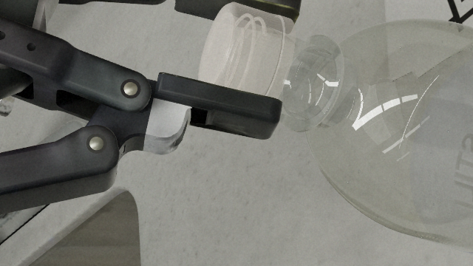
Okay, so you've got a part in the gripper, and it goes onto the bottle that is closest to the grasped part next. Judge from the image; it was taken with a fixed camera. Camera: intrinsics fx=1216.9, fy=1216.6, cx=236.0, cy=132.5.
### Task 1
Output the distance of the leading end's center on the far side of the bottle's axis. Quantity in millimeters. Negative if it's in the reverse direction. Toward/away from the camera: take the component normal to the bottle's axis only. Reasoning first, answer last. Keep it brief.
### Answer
Leading end at (274, 66), bottle at (303, 81)
Gap along the axis ≈ 11.1 mm
Pushed straight on, it lands at (301, 77)
Its miss has a component of 2.6 px away from the camera
Scale that way ≈ 1.89 px/mm
Offset = 2.6 / 1.89 = 1.4 mm
Final answer: 1.4
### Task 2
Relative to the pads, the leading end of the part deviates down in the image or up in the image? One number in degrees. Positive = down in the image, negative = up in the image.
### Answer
0
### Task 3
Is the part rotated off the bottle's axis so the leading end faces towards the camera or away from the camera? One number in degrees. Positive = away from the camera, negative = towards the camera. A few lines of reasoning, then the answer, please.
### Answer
Leading end at (274, 66)
10 mm back along its center line: (243, 57)
If it were straight, that would be at (248, 57)
The difference has a component of 5.3 px away from the camera
At about 1.81 px/mm, that's 5.3 / 1.81 = 2.9 mm
Its rear end leans asin(2.9 / 10) = 17° that way, so its leading end points towards the camera
Final answer: -17
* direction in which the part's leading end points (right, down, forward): [0.92, 0.26, 0.28]
